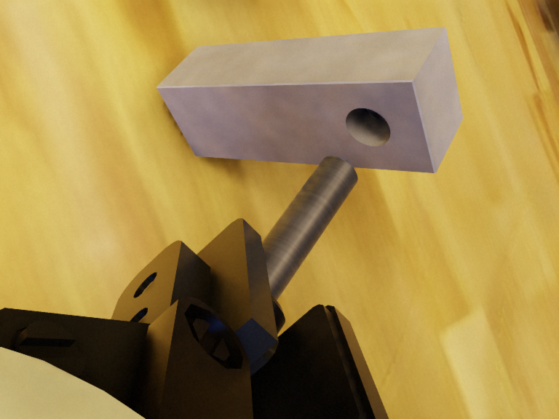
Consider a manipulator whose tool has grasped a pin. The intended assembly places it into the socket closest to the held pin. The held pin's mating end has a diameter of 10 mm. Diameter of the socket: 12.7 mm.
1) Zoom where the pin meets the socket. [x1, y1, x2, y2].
[170, 10, 460, 300]
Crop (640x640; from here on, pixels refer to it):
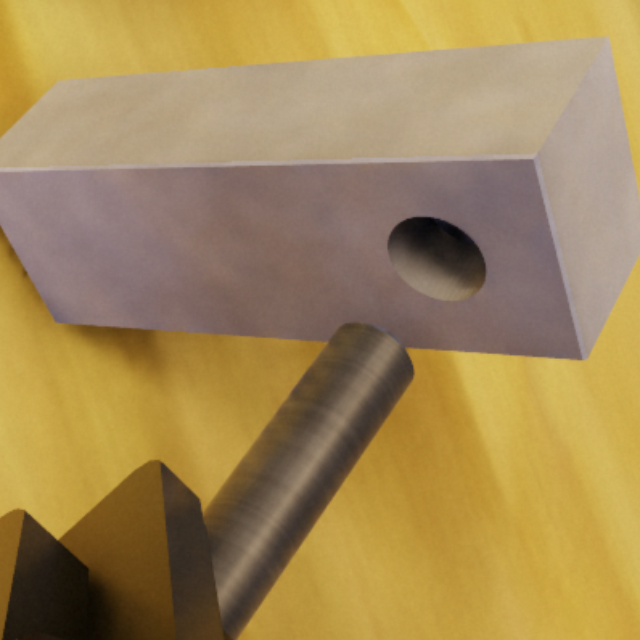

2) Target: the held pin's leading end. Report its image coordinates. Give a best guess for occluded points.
(379, 347)

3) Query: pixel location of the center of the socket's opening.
(436, 259)

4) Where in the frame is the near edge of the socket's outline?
(456, 226)

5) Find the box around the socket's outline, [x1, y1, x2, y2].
[387, 216, 486, 300]

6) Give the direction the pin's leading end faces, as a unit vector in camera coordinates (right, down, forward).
[0.53, -0.71, 0.46]

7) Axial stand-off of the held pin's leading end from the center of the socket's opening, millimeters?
19.0 mm

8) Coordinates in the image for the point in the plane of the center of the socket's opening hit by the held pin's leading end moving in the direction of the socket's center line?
(447, 241)

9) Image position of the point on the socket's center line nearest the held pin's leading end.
(369, 365)

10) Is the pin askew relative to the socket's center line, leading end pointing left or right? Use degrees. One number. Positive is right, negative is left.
2

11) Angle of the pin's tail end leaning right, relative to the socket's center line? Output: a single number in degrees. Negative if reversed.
-2

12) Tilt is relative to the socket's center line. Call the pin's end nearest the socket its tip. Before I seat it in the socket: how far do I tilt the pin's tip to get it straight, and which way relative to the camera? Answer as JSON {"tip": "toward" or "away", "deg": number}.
{"tip": "away", "deg": 5}

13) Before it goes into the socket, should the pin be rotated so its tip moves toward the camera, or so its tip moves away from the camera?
It should be rotated so its tip moves away from the camera.

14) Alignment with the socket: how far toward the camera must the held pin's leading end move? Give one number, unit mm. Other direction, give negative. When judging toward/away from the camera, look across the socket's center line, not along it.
-3.6

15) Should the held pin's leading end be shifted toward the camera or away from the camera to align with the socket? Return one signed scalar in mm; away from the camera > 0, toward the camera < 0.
3.6
